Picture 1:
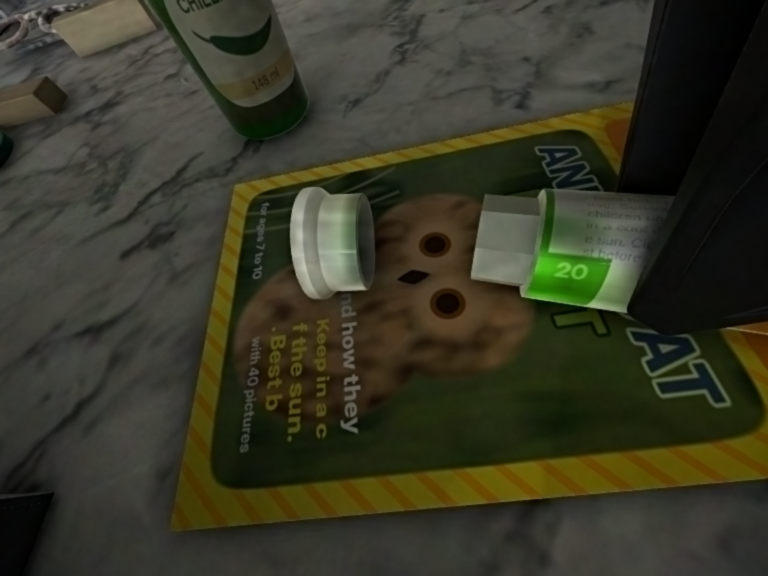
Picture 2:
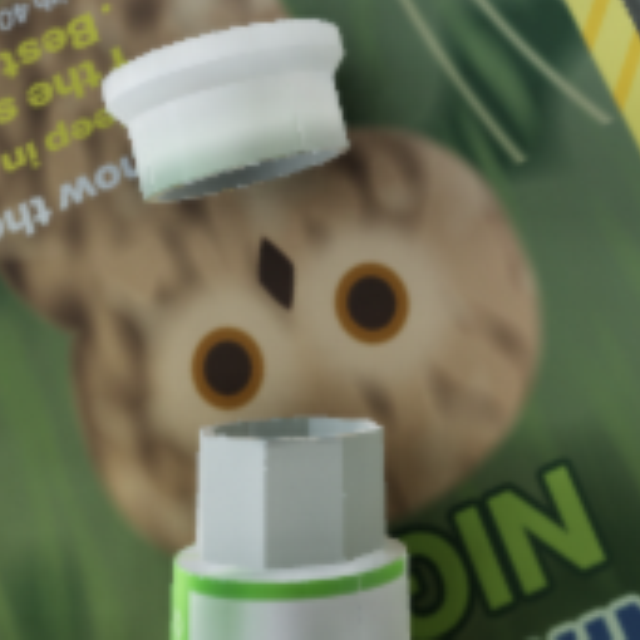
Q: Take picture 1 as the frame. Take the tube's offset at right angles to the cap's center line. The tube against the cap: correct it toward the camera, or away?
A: away

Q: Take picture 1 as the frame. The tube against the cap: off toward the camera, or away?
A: toward the camera

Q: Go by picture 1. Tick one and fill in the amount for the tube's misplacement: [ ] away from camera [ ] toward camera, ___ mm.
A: Toward camera, 2 mm

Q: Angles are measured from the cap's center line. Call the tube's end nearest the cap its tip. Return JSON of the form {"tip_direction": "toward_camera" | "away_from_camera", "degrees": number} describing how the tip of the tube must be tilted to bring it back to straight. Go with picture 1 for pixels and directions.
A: {"tip_direction": "toward_camera", "degrees": 10.2}

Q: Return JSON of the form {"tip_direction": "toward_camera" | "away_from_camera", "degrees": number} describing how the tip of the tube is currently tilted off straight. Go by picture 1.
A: {"tip_direction": "away_from_camera", "degrees": 10.2}

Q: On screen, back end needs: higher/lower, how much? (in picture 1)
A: Higher, 8.6°

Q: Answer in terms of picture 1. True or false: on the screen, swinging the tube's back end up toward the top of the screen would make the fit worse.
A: False

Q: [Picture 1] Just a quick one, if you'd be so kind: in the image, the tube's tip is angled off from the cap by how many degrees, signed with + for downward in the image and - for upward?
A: -8.6°
